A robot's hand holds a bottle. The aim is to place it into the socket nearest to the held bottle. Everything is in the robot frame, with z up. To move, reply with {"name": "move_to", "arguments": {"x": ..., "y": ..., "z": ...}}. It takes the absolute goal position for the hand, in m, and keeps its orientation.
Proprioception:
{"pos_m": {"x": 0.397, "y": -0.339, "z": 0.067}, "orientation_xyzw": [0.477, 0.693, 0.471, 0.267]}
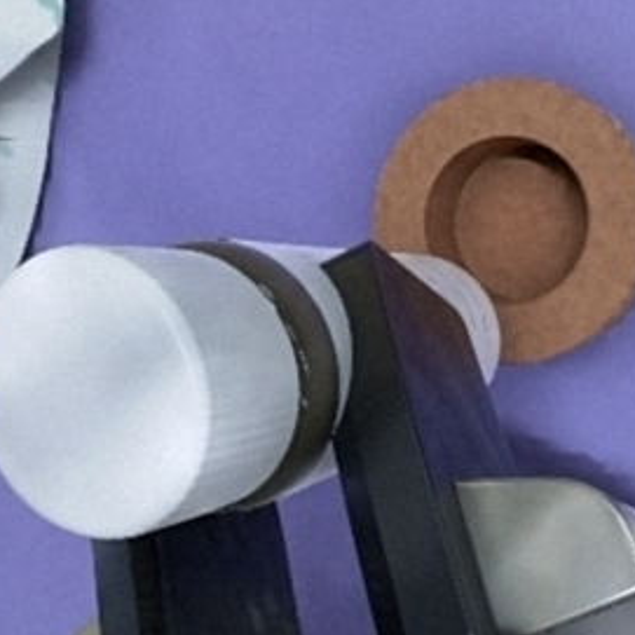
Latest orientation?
[0.477, 0.693, 0.471, 0.267]

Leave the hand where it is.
{"name": "move_to", "arguments": {"x": 0.397, "y": -0.339, "z": 0.067}}
